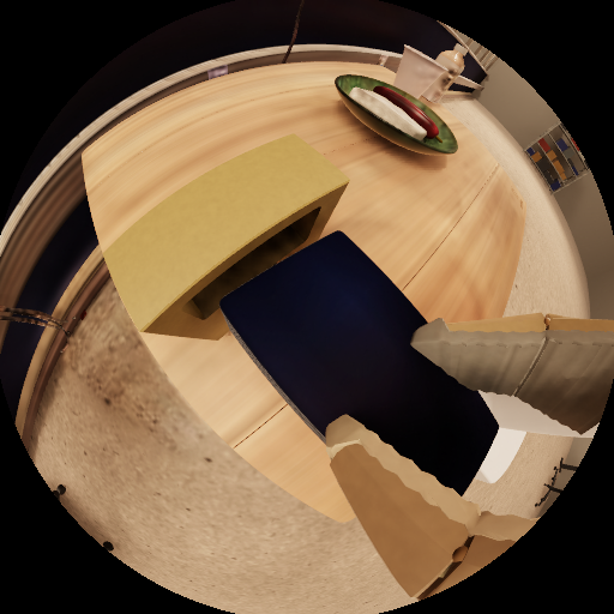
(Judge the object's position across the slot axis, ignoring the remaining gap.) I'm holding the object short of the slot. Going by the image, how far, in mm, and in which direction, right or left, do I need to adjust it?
5 mm, left

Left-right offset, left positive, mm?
-5 mm

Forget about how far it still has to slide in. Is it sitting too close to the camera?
No

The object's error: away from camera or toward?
Away from the camera.

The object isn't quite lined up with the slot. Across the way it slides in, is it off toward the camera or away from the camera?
away

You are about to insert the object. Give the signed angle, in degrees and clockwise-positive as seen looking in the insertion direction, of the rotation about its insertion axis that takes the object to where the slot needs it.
-9.1°

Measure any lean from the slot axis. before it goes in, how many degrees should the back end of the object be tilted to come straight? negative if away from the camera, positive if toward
-10.1°

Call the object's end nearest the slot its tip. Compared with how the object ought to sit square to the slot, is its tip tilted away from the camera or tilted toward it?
Away from the camera
